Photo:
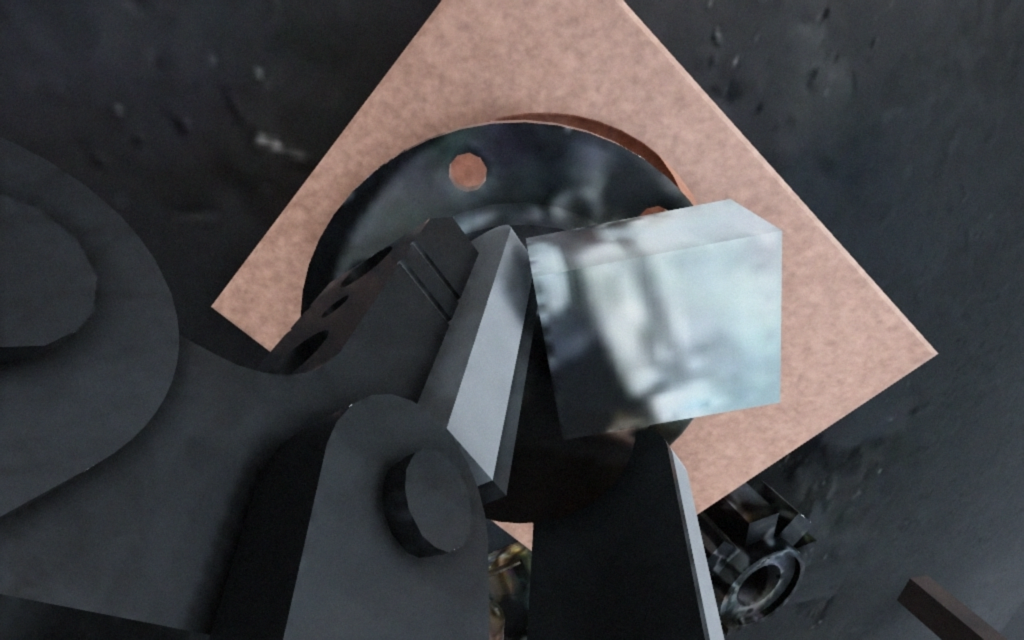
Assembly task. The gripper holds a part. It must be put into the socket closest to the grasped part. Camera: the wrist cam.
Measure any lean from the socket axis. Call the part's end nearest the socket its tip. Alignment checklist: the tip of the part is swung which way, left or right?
left
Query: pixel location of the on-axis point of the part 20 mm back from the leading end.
(521, 397)
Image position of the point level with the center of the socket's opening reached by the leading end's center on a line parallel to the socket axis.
(525, 277)
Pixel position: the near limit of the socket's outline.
(563, 113)
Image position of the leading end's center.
(516, 334)
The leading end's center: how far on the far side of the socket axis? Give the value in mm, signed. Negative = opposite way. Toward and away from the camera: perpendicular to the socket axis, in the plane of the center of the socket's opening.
-2.9
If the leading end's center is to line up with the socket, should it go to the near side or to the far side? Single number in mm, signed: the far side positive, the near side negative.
2.9
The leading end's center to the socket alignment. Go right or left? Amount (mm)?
3.5 mm right
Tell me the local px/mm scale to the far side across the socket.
4.3
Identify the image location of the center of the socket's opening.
(539, 291)
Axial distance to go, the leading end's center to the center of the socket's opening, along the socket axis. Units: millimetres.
28.6 mm
